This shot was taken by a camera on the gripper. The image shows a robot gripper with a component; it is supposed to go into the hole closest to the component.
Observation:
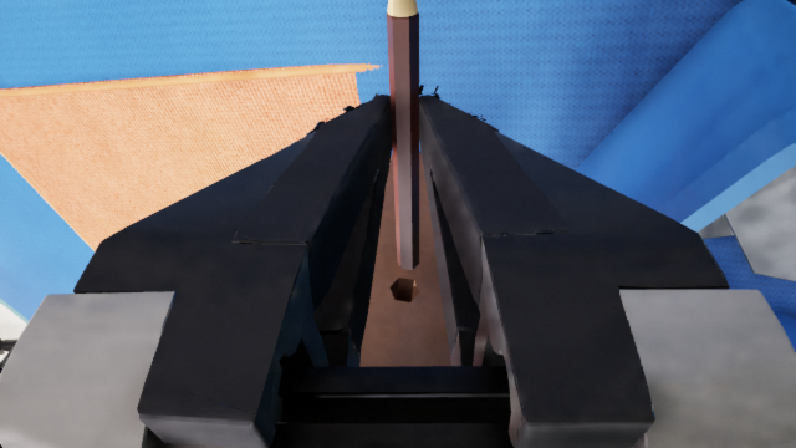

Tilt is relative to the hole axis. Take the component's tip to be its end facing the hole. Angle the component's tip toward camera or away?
away
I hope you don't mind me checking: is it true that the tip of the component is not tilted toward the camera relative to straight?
No
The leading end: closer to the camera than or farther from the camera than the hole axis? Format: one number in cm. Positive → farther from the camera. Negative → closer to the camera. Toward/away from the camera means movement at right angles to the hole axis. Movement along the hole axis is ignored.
0.0
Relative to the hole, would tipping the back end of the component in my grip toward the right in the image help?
Yes
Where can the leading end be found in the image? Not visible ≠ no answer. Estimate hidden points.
(408, 263)
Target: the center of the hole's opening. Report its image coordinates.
(404, 289)
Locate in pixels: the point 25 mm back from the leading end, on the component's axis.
(407, 201)
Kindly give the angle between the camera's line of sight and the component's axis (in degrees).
43.2
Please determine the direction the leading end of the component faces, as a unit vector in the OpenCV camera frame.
[0.02, 0.74, 0.67]
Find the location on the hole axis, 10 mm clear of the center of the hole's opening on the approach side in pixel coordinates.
(406, 272)
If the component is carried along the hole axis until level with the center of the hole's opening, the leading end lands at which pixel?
(405, 289)
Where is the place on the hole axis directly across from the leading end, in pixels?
(407, 263)
